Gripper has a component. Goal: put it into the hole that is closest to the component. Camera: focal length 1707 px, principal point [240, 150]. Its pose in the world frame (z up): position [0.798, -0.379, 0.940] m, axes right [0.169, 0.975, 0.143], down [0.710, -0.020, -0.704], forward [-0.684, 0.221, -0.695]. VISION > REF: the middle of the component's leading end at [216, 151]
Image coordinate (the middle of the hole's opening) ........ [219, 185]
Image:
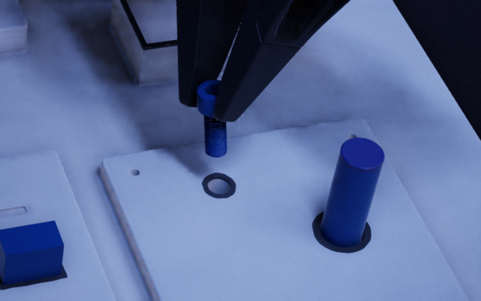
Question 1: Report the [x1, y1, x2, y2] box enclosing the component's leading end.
[205, 144, 227, 158]
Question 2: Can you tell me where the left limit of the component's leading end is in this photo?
[205, 151]
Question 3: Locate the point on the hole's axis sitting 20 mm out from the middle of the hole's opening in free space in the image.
[226, 148]
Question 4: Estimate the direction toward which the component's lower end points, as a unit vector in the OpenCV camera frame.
[0.02, 0.79, 0.62]
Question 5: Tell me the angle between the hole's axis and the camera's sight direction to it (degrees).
45 deg
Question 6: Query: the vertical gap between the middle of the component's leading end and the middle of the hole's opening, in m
0.0178 m
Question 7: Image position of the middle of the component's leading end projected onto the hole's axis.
[225, 152]
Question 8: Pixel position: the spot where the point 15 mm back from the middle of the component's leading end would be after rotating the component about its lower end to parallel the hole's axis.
[221, 122]
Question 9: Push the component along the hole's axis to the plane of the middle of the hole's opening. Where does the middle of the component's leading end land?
[209, 184]
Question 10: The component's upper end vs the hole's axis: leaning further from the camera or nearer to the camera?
Further
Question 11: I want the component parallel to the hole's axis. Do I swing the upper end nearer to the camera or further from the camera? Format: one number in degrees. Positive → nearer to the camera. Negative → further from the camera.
5
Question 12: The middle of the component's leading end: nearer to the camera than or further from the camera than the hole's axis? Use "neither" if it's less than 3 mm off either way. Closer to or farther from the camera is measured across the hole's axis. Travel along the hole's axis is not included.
neither
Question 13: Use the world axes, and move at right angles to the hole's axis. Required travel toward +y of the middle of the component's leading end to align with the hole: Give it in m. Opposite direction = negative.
0.0035
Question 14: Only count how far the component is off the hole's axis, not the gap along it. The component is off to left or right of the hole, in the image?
Left
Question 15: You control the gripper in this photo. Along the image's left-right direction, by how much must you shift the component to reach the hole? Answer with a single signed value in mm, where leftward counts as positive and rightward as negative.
-3.5 mm
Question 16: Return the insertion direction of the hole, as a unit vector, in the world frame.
[0.00, 0.00, -1.00]
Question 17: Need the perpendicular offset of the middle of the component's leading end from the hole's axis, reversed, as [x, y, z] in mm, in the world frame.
[0.5, 3.5, 0.0]
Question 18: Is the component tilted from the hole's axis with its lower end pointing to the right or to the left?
Right
